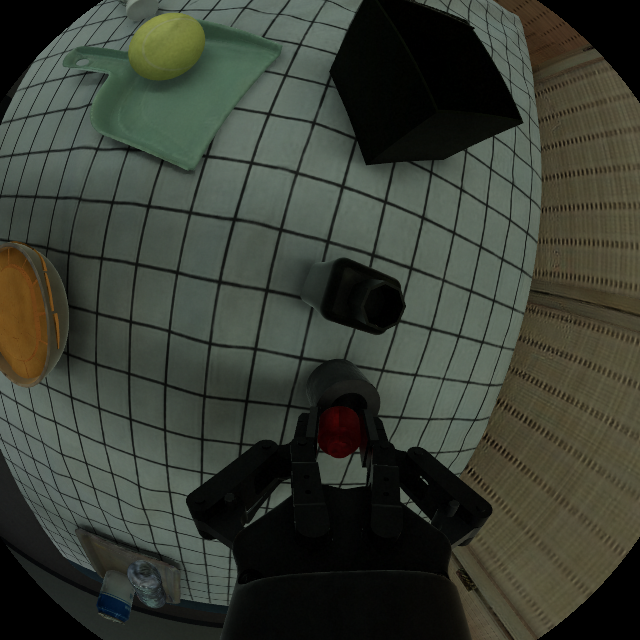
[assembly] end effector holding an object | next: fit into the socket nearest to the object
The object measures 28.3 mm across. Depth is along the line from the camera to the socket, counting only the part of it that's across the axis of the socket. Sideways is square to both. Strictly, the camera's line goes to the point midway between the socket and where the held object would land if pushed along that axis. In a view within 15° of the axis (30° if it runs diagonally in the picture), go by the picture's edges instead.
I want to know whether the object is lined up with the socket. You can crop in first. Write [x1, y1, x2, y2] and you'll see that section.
[260, 360, 370, 470]
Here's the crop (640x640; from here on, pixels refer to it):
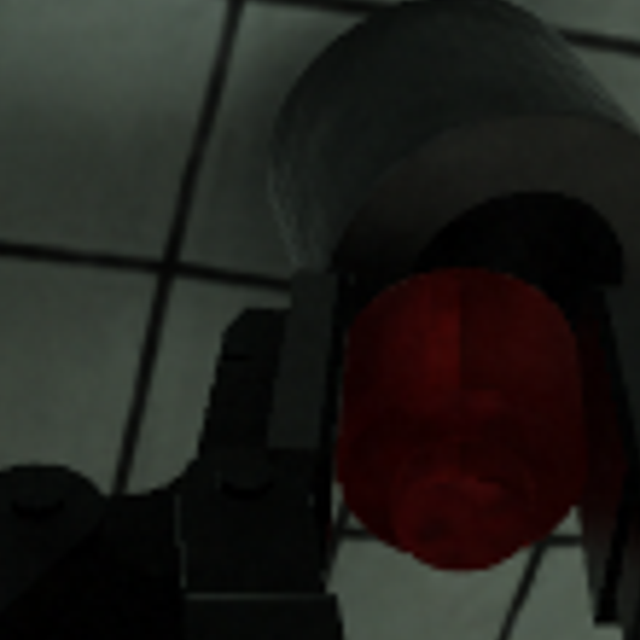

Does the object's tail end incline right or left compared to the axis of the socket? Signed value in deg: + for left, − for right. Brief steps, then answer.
Leading end at [459, 360]
30 mm back along its center line: [464, 528]
If it were straight, that would be at [533, 512]
The difference has a component of 67.8 px left
At about 9.57 px/mm, that's 67.8 / 9.57 = 7.1 mm
Its tail end leans asin(7.1 / 30) = 14° that way, so its leading end points right
Answer: 14

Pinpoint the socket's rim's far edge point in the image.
[556, 371]

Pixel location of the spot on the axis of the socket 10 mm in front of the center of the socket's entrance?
[540, 333]

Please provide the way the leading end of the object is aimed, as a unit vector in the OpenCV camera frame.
[0.04, -0.26, 0.96]

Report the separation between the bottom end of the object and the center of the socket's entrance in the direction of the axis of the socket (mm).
9.9 mm

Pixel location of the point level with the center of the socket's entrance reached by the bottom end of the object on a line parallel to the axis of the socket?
[439, 318]

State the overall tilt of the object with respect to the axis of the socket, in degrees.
14°
